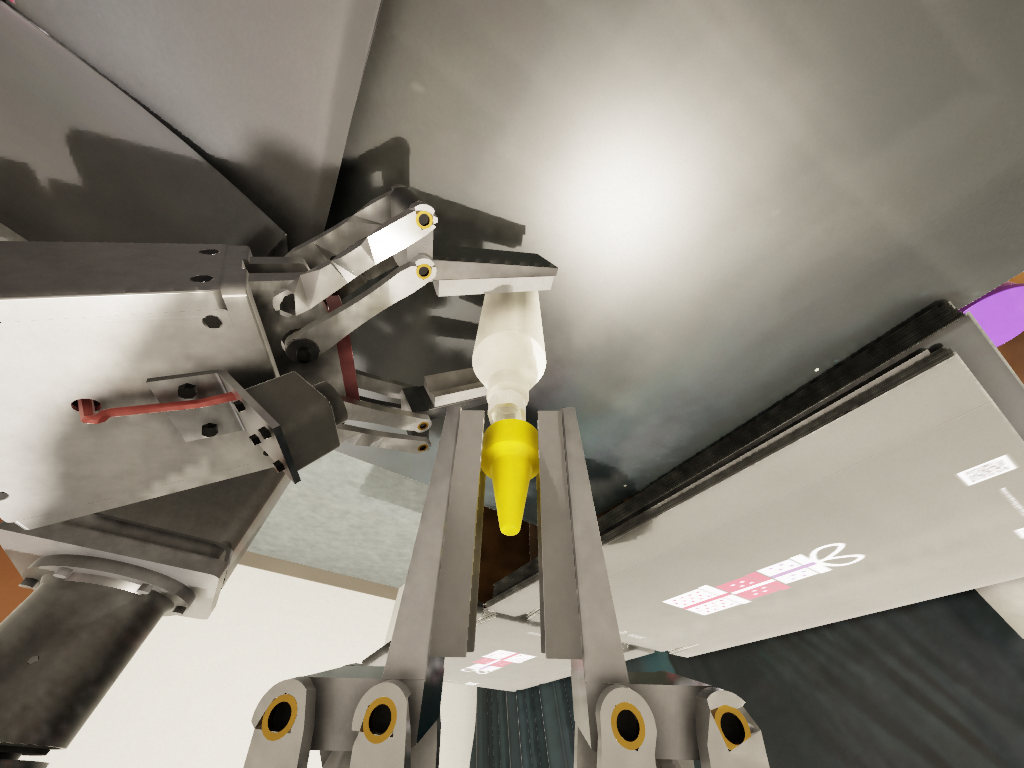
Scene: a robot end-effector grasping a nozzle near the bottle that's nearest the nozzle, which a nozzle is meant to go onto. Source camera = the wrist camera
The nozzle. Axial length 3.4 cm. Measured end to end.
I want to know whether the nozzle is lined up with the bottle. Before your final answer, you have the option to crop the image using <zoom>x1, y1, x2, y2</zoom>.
<zoom>380, 320, 610, 550</zoom>
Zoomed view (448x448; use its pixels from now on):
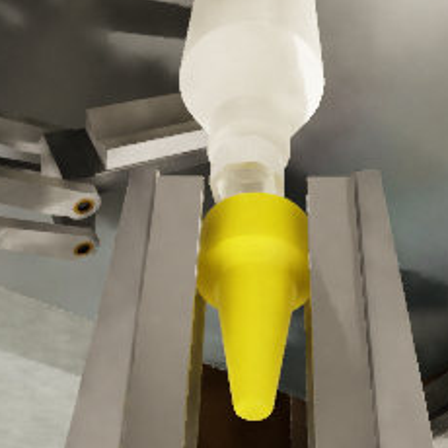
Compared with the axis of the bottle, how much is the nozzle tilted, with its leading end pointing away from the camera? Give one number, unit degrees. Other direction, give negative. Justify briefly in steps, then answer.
If it were straight, the nozzle would be seen about 48° from end-on
It's seen about 44° from end-on
Its rear end leans 48 - 44 = 4° towards the camera, so its leading end points away from the camera
Final answer: 4
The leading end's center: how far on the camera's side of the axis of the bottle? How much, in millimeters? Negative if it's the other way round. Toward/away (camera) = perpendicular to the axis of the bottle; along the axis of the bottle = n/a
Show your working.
Leading end at (256, 232), bottle at (247, 189)
Gap along the axis ≈ 16.1 mm
Pushed straight on, it lands at (257, 171)
Its miss has a component of 18.3 px towards the camera
Scale that way ≈ 3.63 px/mm
Offset = 18.3 / 3.63 = 5.0 mm
Final answer: 5.0
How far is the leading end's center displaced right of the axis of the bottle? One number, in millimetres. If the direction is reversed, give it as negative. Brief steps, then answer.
Leading end at (256, 232), bottle at (247, 189)
Gap along the axis ≈ 16.1 mm
Pushed straight on, it lands at (257, 171)
Its miss has a component of 10.0 px right
Scale that way ≈ 4.99 px/mm
Offset = 10.0 / 4.99 = 2.0 mm
Final answer: 2.0
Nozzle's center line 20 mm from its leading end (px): (254, 325)
